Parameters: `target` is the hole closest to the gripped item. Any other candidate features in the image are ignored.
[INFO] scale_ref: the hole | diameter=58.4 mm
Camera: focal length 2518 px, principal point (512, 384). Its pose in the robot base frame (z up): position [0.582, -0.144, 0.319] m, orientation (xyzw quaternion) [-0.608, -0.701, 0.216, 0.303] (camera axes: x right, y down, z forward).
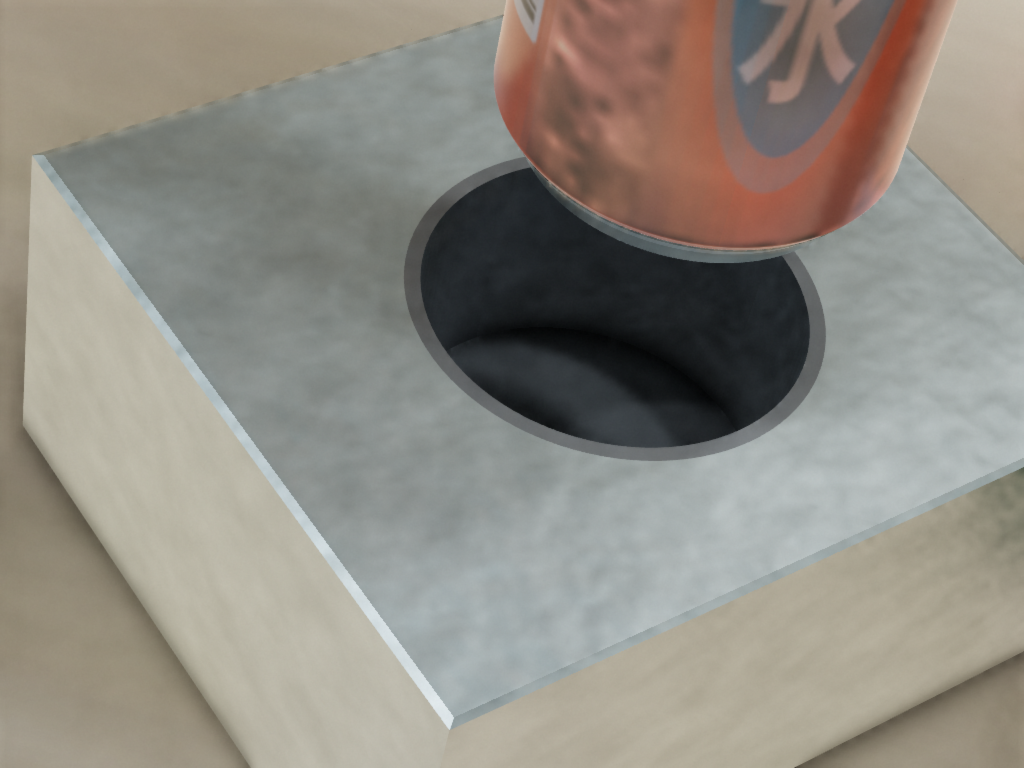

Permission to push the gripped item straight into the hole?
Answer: No. Move the gripped item 3.8 mm to the left and 0.9 mm away from the viewer. Then slide it straight in.

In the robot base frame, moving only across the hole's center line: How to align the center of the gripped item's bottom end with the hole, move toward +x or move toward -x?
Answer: -x

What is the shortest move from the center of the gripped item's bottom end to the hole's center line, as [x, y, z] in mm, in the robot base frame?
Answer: [-1.5, -3.7, 0.0]

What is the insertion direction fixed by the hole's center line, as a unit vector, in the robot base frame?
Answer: [0.00, 0.00, -1.00]

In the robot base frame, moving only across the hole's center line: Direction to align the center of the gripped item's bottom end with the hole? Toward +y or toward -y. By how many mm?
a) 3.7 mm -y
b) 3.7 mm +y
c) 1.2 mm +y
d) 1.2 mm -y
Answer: a

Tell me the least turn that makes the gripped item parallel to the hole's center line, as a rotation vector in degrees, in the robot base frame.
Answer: [-1, 0, 0]

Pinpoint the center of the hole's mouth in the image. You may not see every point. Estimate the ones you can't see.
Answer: (616, 297)

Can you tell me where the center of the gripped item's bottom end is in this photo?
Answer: (688, 142)

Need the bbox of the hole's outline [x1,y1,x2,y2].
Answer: [420, 162, 809, 447]

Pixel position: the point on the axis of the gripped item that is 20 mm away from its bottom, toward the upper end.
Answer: (718, 29)

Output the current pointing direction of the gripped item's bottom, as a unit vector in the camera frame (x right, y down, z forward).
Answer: [-0.15, 0.67, 0.72]

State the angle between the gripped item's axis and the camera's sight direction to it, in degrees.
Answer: 50°

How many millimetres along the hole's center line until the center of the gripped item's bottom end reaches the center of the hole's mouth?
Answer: 33.1 mm

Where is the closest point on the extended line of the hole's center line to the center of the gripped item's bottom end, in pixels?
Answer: (662, 130)

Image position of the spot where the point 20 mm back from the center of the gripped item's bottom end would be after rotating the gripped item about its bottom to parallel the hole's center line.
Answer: (720, 30)

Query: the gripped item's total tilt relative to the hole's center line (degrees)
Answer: 1°

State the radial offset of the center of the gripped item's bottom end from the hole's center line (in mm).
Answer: 3.9 mm
